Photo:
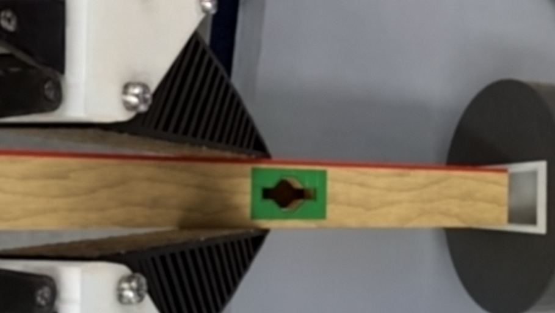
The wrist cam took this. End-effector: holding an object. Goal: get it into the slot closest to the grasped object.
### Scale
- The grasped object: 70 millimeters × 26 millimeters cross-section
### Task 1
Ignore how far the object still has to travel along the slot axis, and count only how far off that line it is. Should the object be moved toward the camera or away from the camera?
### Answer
toward the camera
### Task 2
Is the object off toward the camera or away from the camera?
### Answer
away from the camera
